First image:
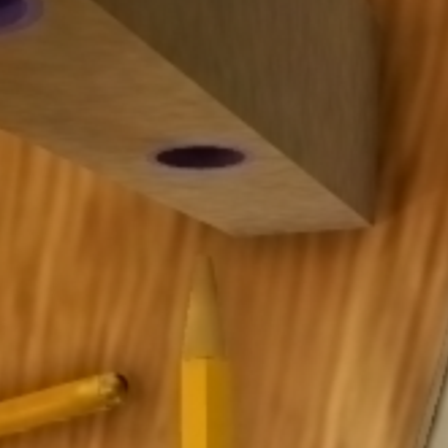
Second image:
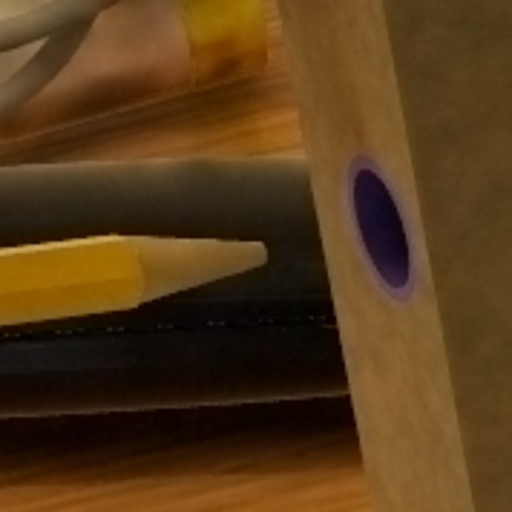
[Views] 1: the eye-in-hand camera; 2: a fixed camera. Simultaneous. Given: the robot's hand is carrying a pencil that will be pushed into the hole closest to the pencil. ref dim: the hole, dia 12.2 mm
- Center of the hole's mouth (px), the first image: (201, 158)
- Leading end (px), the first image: (204, 257)
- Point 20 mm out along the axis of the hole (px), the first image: (203, 313)
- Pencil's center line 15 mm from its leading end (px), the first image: (205, 367)
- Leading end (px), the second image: (262, 253)
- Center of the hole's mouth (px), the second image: (381, 228)
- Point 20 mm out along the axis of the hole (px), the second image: (196, 288)
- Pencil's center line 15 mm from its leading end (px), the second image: (122, 271)
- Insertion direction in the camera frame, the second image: [0.89, -0.31, 0.33]
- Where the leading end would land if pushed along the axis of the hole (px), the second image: (382, 215)
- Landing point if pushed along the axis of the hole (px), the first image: (202, 154)

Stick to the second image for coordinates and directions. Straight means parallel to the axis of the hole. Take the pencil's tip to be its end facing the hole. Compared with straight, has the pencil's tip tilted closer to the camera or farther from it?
Farther from the camera.

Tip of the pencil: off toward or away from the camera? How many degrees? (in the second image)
Away, 7°

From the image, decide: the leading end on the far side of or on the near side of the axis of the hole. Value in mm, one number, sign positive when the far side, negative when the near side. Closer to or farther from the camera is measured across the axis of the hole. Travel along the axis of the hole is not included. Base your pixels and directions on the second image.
-1

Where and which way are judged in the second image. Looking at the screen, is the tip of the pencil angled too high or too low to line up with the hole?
Too low

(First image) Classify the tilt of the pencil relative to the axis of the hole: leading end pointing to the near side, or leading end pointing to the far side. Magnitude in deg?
12° to the far side

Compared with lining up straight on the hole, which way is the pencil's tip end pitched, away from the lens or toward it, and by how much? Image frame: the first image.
Away from the lens, 12°

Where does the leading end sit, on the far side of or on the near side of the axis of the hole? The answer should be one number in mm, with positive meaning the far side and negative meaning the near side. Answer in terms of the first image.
-2

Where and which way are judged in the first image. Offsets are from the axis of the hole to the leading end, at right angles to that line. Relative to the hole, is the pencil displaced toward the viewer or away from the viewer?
Toward the viewer
